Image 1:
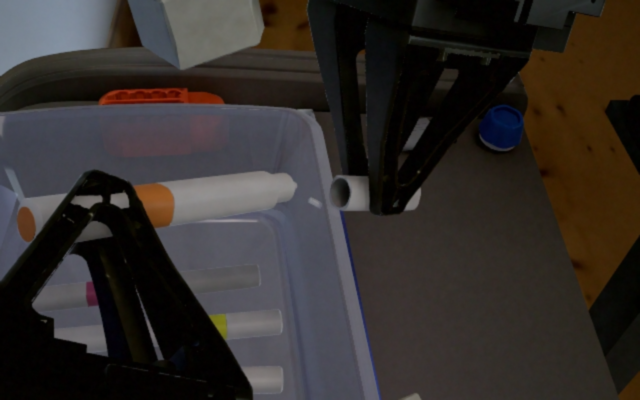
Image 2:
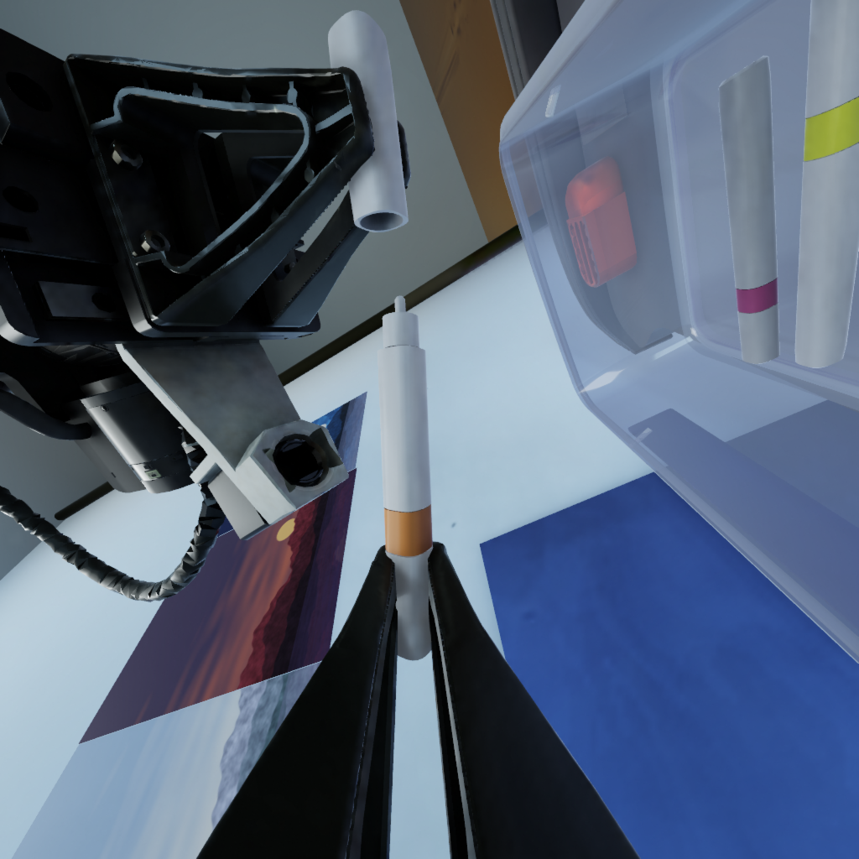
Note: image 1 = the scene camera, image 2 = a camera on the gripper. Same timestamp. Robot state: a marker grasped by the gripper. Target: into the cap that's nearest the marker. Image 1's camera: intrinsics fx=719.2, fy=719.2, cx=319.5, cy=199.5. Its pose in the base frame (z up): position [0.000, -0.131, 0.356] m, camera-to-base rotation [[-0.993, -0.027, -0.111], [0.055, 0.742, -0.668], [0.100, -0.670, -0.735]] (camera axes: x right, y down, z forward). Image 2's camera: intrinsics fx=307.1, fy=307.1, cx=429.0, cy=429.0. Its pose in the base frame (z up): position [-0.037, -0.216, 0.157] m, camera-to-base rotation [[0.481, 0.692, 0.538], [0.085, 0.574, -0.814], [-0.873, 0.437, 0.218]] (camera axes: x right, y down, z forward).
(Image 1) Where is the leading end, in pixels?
(295, 185)
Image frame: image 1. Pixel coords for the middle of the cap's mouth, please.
(340, 192)
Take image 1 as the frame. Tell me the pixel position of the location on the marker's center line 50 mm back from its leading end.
(187, 201)
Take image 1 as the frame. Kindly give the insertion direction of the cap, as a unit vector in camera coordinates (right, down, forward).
[0.79, 0.01, 0.61]
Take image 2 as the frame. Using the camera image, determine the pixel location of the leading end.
(399, 296)
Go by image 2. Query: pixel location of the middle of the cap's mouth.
(381, 221)
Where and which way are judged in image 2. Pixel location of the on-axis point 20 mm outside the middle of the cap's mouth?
(392, 304)
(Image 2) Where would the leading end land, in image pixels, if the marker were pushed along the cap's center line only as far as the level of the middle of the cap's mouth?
(391, 228)
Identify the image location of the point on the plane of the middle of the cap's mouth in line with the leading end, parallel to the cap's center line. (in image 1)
(333, 186)
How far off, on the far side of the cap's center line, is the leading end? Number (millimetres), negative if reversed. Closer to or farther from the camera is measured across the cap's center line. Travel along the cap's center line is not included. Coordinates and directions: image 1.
4
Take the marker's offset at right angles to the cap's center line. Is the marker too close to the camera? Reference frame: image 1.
No.
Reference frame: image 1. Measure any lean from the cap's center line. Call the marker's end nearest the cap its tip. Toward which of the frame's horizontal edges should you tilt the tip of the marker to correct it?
Toward the bottom edge
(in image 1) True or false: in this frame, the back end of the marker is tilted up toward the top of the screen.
False
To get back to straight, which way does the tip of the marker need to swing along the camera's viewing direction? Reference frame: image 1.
Toward the camera
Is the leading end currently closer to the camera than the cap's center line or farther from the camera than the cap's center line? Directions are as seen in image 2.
farther
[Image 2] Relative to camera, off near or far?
Far
